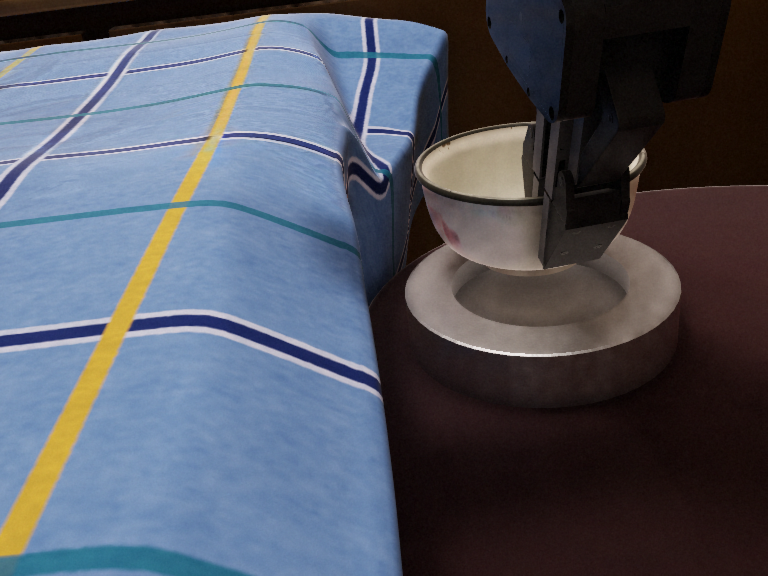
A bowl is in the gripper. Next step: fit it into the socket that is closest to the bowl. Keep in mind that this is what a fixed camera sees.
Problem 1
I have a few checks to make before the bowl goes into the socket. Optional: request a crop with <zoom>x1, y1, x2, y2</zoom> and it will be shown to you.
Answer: <zoom>350, 130, 660, 440</zoom>
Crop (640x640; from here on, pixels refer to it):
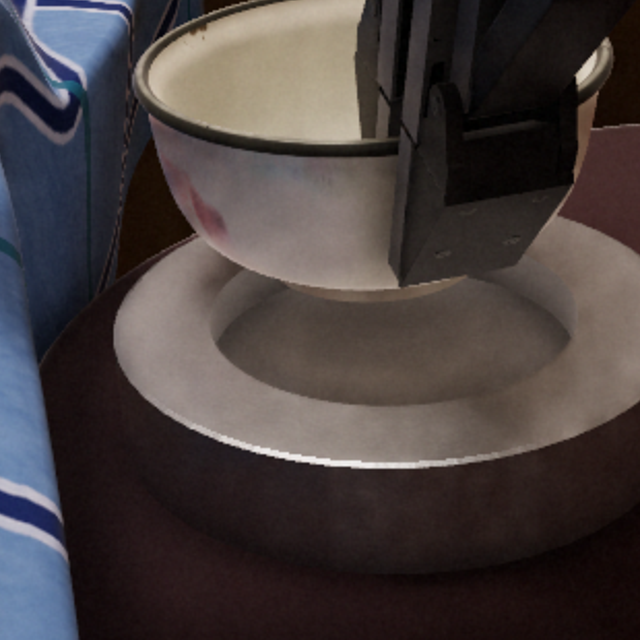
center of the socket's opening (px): (389, 310)
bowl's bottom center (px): (372, 253)
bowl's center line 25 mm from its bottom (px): (369, 157)
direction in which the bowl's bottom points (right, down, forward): [0.11, 0.88, 0.46]
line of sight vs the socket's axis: 61°
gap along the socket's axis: 1.3 mm
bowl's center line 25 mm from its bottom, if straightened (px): (369, 158)
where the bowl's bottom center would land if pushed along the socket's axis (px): (372, 258)

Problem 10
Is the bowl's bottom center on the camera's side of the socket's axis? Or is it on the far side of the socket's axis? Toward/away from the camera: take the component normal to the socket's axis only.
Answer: far side

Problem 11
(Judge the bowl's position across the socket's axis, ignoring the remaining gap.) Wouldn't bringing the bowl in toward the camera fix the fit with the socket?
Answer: Yes

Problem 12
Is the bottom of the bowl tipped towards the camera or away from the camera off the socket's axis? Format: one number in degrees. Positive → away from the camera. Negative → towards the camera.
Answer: -1
